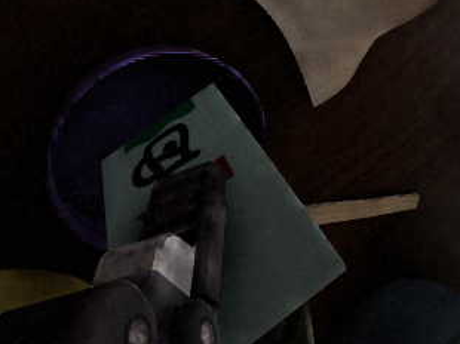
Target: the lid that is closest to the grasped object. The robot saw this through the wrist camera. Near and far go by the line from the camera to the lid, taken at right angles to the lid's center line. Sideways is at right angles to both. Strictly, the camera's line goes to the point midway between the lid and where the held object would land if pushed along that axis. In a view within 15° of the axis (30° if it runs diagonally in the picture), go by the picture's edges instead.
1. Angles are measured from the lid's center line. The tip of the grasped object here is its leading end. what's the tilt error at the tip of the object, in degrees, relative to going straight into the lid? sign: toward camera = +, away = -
+4°
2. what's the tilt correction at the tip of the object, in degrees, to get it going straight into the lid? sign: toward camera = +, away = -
-4°
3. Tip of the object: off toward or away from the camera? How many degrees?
Toward, 4°
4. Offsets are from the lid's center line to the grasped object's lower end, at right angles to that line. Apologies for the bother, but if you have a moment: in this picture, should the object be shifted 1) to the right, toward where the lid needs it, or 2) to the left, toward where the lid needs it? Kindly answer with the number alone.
2
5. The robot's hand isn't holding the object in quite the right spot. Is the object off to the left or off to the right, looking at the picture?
It's off to the right.
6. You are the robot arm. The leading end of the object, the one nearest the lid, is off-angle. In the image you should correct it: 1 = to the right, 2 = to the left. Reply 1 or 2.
2
